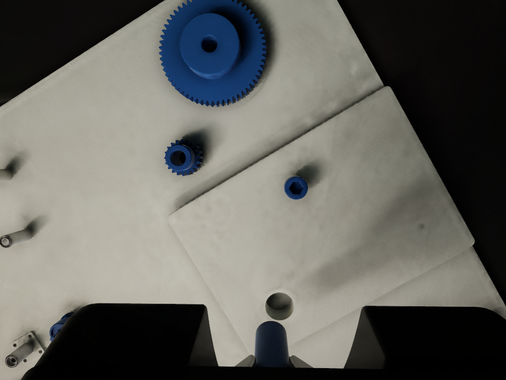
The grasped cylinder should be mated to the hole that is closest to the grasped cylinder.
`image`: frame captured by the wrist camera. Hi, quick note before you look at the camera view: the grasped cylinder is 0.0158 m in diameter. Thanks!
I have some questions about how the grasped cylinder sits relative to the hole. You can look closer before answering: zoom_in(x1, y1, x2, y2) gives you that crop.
zoom_in(210, 240, 350, 380)
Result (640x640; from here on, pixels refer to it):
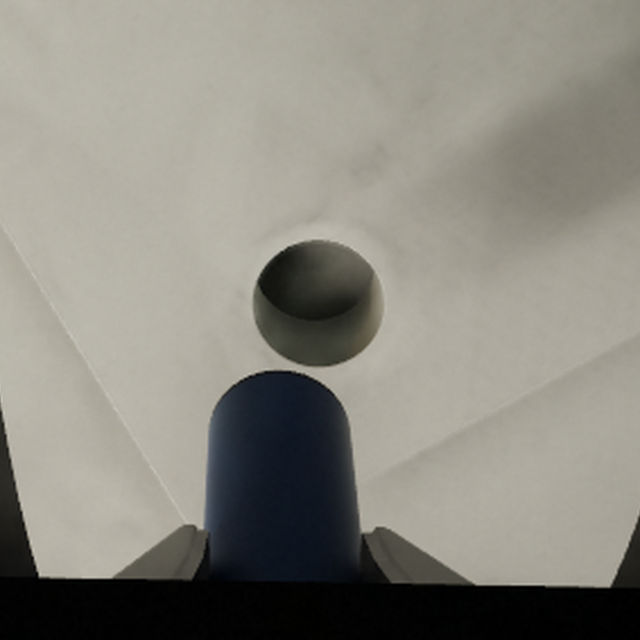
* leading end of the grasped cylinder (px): (279, 433)
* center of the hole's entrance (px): (318, 303)
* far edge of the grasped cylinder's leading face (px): (284, 498)
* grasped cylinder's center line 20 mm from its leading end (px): (282, 548)
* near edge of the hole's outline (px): (314, 240)
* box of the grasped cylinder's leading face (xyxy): [208, 367, 350, 498]
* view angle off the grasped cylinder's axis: 32 degrees
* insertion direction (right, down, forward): [0.03, -0.09, 1.00]
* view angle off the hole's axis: 24 degrees
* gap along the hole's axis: 33.6 mm
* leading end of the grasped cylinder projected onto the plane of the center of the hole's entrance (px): (273, 304)
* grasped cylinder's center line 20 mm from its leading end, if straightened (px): (283, 535)
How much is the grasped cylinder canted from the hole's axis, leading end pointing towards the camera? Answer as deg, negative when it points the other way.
4
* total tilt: 4 degrees
